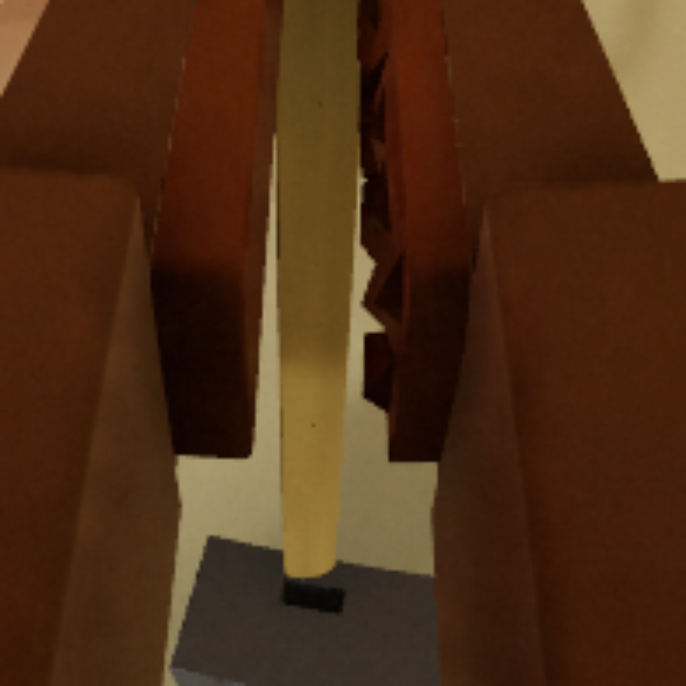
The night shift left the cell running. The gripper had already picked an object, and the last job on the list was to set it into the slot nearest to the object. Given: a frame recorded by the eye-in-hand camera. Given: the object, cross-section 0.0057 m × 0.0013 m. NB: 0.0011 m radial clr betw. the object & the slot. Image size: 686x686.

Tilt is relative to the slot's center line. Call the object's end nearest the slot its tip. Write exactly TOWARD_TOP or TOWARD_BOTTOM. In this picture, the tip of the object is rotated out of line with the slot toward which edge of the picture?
TOWARD_BOTTOM
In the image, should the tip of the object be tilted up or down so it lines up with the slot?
up
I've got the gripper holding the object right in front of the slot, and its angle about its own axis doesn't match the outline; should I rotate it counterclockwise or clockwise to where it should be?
Rotate it 21° clockwise.
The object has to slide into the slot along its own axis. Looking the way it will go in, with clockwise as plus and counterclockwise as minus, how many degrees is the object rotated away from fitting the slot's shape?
-21°
